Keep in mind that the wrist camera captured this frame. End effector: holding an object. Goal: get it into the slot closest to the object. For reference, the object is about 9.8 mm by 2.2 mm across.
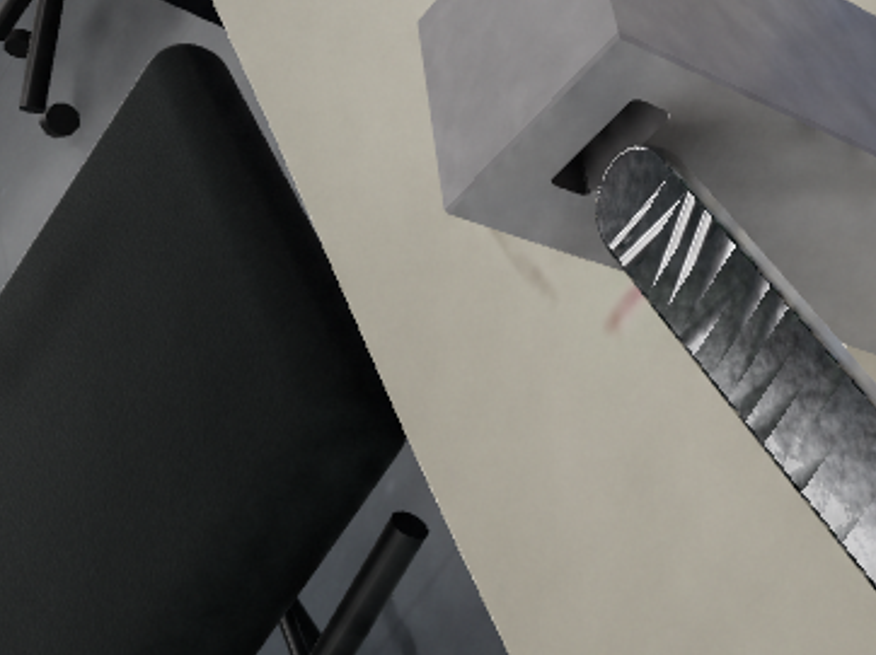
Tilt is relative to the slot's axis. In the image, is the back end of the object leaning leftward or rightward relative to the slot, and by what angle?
Rightward, 19°
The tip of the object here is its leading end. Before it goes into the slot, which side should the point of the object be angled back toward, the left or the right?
It should be angled back toward the right.
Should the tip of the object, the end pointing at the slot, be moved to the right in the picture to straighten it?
Yes
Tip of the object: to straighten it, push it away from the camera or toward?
Toward
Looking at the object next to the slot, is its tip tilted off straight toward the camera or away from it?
Its tip is tilted off away from the camera.
